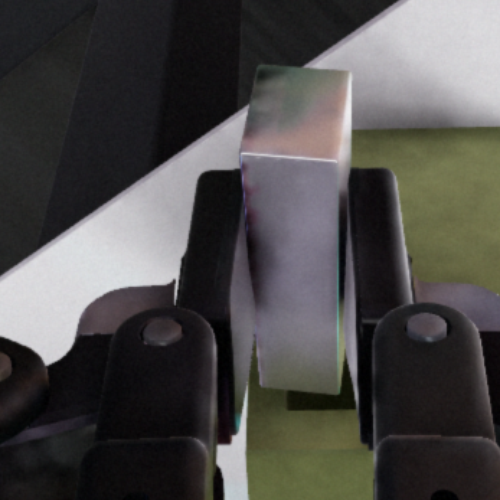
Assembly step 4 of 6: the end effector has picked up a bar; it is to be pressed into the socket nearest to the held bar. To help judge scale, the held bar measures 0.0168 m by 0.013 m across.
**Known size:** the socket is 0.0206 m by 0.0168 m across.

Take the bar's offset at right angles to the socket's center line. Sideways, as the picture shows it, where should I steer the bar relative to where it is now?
Further right
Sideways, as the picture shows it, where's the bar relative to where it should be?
Too far left
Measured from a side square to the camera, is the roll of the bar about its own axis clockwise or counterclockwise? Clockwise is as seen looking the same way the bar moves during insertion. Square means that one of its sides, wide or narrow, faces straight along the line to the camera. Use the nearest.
clockwise
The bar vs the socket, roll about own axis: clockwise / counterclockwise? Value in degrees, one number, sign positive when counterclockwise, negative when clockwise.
-8
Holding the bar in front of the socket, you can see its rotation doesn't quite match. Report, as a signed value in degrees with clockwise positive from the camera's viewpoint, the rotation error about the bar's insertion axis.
+8 degrees
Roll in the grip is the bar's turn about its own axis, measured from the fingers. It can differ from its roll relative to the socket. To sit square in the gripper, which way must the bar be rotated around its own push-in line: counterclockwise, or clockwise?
It must be rotated counterclockwise, by 8 degrees.
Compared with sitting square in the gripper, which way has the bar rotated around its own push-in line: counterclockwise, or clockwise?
It has rotated clockwise, by 8 degrees.
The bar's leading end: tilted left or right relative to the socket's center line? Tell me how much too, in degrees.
0 degrees
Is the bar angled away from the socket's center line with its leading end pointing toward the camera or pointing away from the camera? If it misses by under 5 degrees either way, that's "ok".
away
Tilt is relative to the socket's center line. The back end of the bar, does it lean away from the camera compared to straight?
No
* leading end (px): (305, 347)
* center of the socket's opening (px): (334, 362)
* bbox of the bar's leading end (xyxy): [259, 301, 350, 397]
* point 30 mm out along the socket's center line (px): (333, 225)
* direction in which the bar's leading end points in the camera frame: [0.05, 0.70, 0.71]
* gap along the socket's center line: 5 mm
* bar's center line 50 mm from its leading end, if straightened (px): (299, 97)
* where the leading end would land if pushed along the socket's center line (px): (306, 370)
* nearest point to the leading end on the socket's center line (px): (333, 339)
